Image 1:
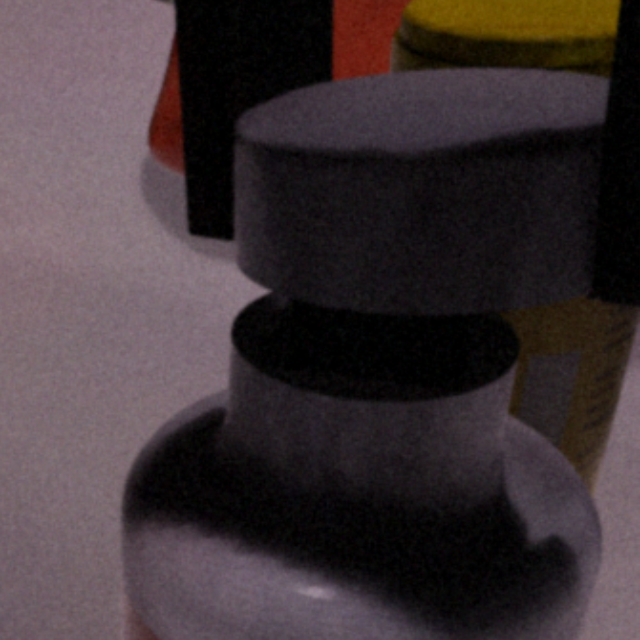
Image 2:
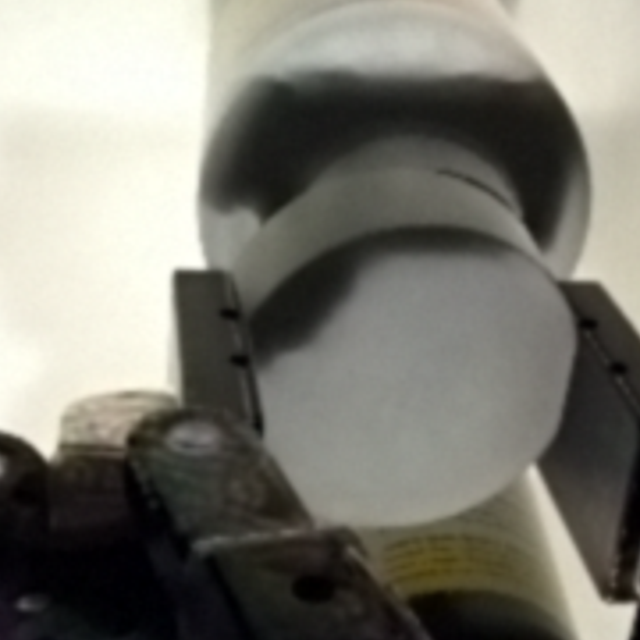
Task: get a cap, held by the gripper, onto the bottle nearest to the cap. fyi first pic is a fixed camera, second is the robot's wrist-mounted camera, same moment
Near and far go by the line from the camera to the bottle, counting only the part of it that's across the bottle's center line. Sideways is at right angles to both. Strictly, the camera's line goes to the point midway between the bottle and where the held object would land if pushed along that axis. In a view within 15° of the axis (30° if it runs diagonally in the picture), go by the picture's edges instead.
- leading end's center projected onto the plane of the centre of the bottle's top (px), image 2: (376, 278)
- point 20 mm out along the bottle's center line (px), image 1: (392, 163)
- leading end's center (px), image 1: (425, 247)
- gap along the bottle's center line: 11.9 mm
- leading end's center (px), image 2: (384, 321)
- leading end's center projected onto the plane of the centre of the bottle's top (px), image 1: (411, 347)
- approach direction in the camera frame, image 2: [0.06, -0.28, 0.96]

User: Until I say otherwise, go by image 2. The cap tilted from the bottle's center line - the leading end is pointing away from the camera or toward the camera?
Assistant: toward

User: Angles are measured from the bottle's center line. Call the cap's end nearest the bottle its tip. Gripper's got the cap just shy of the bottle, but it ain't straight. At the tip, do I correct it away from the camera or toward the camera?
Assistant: Away
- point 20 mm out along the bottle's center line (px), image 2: (434, 361)
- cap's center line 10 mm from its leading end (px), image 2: (400, 366)

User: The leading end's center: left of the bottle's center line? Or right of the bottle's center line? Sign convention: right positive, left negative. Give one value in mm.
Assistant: -4.6
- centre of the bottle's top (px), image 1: (370, 334)
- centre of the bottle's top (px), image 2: (415, 284)

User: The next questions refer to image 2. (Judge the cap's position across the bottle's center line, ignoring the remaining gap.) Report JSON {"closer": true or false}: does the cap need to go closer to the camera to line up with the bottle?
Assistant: {"closer": false}

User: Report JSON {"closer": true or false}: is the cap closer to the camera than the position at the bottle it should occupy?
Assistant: {"closer": true}

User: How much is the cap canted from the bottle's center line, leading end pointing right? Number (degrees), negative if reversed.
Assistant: -4

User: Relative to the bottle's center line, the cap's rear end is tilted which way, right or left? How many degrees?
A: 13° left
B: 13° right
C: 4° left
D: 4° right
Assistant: D

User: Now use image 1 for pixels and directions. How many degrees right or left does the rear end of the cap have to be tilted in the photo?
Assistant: 4° right.

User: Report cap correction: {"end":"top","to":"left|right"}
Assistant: {"end":"top","to":"right"}
